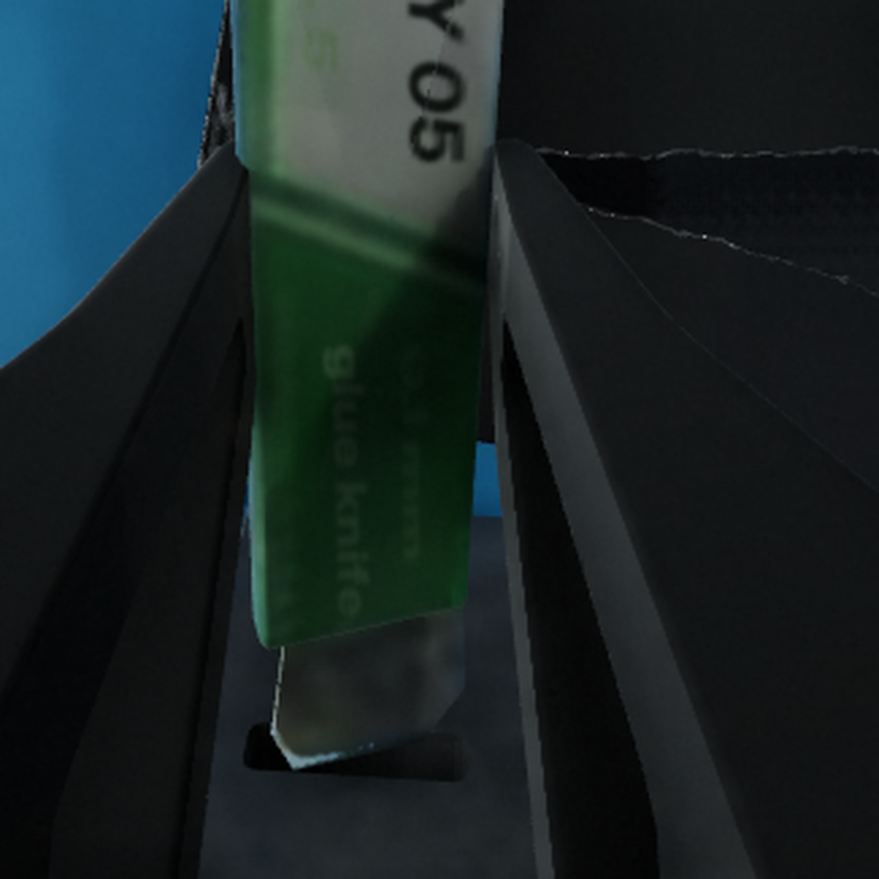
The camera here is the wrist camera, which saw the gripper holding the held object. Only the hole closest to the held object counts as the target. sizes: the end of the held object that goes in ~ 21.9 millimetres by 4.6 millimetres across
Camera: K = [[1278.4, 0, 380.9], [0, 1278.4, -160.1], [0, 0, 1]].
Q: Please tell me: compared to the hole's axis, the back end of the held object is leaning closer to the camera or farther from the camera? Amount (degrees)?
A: Closer, 14 degrees
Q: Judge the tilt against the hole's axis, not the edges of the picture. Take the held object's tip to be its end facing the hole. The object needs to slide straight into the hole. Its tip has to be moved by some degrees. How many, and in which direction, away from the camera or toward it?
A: 14 degrees, toward the camera.
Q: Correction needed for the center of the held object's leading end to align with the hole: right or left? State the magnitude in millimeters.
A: Left, 0.4 mm
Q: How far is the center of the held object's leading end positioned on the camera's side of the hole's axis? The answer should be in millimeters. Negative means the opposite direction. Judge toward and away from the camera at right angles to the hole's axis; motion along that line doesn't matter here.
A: 1.8
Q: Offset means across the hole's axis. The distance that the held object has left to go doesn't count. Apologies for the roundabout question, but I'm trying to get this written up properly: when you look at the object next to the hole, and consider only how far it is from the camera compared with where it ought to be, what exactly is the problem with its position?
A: It's too close to the camera
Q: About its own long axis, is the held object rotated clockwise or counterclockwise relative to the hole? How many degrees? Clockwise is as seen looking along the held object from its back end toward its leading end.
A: Counterclockwise, 22 degrees
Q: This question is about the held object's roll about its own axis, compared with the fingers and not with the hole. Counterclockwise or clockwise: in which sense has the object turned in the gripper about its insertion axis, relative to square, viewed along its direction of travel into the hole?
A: Counterclockwise
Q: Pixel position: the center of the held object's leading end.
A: [364, 756]
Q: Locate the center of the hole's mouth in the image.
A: [360, 751]
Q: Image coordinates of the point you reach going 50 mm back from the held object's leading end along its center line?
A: [373, 342]
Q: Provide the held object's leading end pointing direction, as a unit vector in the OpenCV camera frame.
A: [-0.02, 0.96, 0.30]
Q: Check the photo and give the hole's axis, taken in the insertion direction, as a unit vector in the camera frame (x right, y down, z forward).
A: [-0.02, 1.00, 0.05]
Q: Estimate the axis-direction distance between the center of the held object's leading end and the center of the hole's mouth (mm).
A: 1.0 mm
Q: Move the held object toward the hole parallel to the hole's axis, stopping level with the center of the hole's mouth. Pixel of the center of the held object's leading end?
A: [363, 765]
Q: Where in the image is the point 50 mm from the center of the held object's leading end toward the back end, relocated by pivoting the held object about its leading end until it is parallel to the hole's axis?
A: [374, 271]
